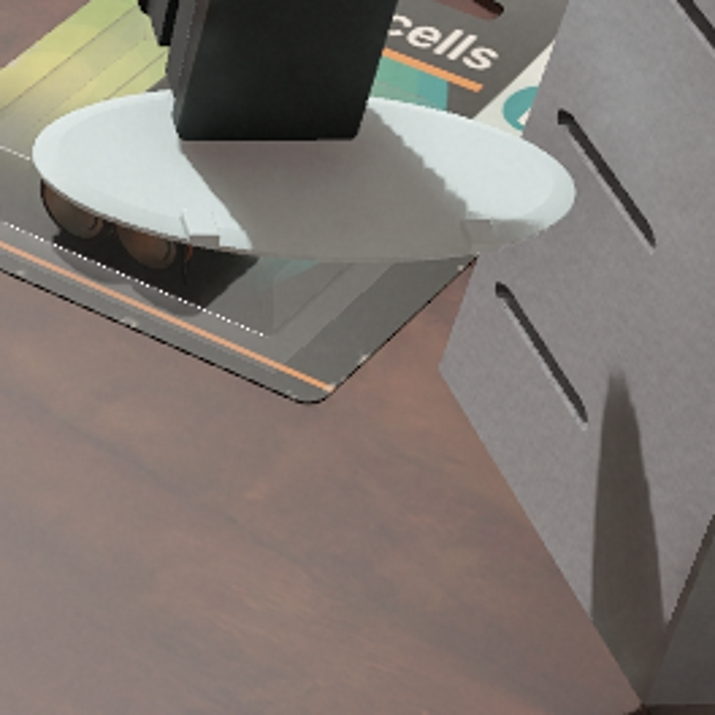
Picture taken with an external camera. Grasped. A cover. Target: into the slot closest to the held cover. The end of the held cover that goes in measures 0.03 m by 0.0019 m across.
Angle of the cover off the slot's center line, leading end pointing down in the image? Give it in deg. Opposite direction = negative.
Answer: 0
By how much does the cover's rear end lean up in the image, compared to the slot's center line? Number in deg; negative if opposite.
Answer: 0
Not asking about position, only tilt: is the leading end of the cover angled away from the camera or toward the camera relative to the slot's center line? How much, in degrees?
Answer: toward, 9°
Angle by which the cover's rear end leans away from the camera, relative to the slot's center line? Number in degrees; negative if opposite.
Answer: +9
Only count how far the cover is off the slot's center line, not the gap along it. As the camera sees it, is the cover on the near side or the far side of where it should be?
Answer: the near side
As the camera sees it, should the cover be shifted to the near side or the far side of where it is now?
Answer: the far side
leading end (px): (571, 180)
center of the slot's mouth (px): (606, 177)
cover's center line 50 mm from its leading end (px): (184, 167)
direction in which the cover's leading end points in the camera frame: [0.96, 0.03, 0.26]
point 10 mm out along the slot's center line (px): (536, 174)
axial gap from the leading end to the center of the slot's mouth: 6.2 mm
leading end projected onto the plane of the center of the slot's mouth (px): (614, 182)
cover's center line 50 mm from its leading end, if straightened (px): (205, 165)
